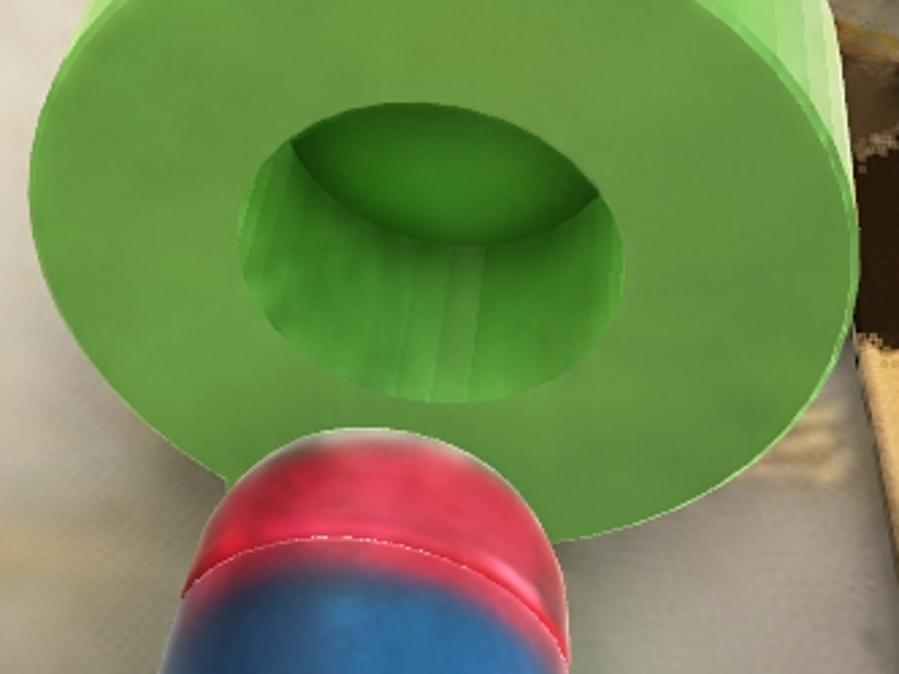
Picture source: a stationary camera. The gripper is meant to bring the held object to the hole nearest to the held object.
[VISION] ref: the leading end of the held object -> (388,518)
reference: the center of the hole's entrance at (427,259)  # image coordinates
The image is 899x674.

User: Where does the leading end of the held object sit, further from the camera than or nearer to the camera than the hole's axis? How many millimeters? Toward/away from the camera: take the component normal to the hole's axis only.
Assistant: 2 mm nearer
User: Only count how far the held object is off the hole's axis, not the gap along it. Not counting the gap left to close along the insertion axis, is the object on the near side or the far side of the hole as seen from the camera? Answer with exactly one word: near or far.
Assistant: near
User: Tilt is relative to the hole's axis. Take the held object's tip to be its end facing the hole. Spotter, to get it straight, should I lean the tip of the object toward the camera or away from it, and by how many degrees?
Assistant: Away from the camera, 4°
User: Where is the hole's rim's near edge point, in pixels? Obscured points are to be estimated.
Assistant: (452,105)
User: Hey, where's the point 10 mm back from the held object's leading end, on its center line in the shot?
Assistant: (371,639)
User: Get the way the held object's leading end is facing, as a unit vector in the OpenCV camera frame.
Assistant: [0.18, -0.58, 0.80]
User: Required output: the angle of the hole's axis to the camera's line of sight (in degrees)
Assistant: 41
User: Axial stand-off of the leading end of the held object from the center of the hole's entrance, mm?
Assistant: 30 mm
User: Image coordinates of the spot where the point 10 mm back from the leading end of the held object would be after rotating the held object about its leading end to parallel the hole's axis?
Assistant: (370,632)
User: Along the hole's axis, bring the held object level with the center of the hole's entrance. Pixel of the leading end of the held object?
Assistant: (432,244)
